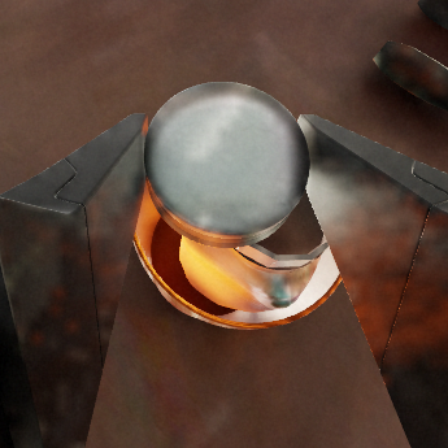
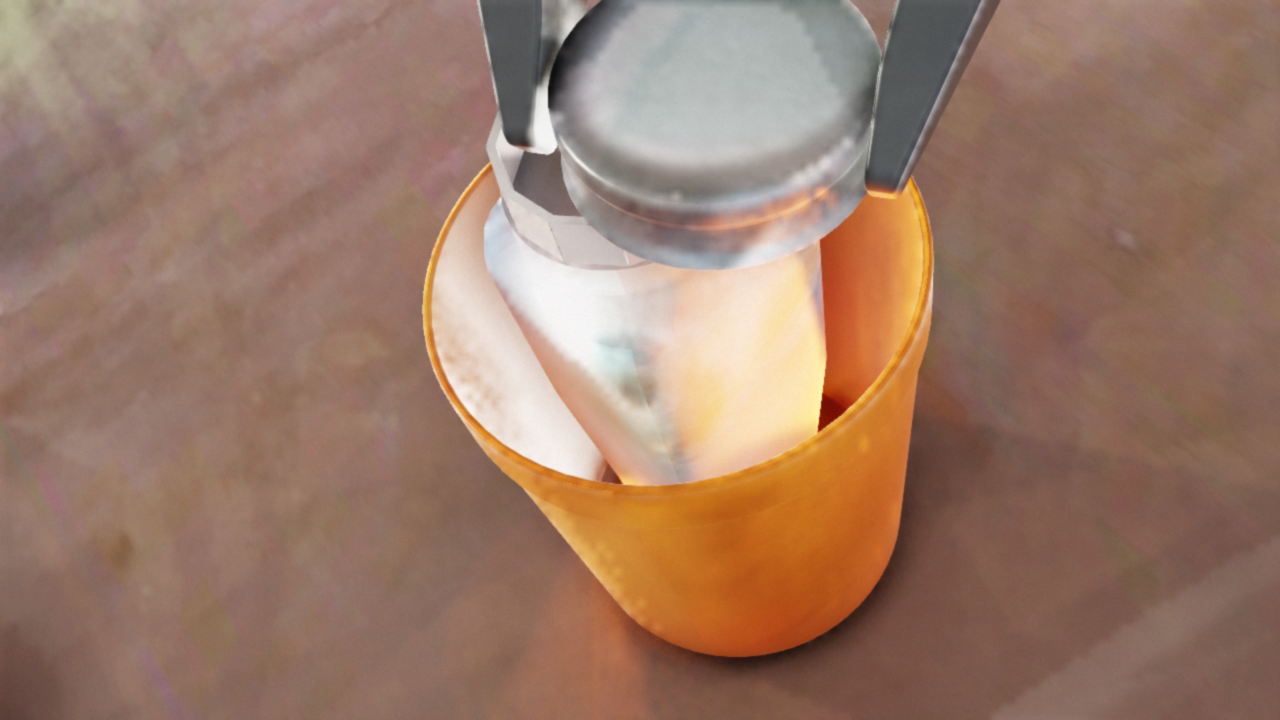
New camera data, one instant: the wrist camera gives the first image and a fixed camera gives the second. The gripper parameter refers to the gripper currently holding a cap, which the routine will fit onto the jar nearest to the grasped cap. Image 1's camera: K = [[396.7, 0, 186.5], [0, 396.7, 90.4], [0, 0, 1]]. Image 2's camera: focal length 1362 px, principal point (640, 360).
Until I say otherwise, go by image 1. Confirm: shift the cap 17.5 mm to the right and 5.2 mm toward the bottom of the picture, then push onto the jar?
Not yet. Tilt the cap's back end 4° to the right, pivoting on its bottom. Then make that move, and guide it straight on.
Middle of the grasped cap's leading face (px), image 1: (222, 168)
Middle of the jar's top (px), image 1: (282, 193)
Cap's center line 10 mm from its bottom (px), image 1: (225, 153)
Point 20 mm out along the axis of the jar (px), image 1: (306, 165)
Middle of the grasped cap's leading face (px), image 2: (720, 141)
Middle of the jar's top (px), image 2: (611, 125)
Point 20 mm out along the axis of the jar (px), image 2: (578, 18)
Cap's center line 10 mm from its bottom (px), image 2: (714, 88)
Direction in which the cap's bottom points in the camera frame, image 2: [0.13, 0.53, 0.84]
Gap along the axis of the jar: 4.2 mm
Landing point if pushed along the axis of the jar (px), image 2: (725, 162)
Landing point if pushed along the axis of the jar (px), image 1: (219, 174)

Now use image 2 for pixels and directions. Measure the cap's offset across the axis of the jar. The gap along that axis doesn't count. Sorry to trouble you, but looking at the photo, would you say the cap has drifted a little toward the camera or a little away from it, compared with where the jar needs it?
toward

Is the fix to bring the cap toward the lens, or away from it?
Away from the lens, 12.2 mm.
